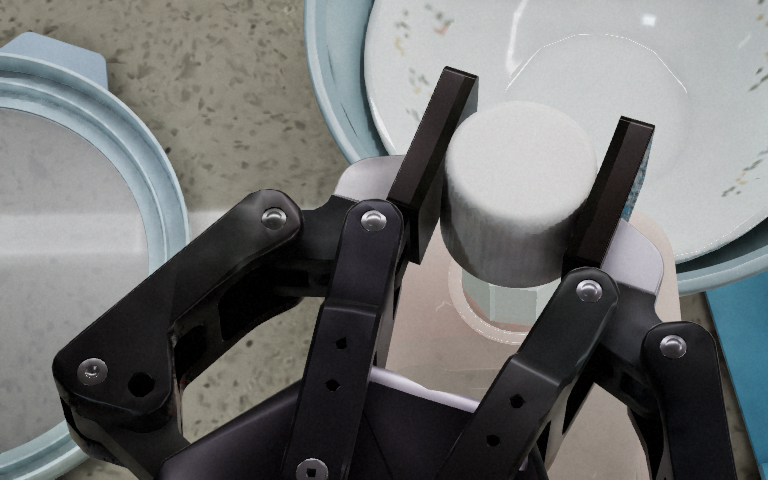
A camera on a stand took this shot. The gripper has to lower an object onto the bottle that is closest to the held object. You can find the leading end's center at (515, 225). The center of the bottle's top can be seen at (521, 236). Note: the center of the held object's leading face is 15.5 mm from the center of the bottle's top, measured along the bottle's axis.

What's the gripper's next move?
Tilt the object's back end 3° left and 9° closer to the camera, pivoting on its leading end. Shift the object 1.3 mm right and 4.6 mm farther from the camera. Then push it straight on.
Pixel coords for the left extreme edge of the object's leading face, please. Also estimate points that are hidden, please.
(439, 222)
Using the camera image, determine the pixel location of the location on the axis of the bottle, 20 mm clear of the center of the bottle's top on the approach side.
(522, 196)
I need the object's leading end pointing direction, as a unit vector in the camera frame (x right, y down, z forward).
[0.00, 0.54, 0.84]
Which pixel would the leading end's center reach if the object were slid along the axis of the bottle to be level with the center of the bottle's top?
(514, 255)
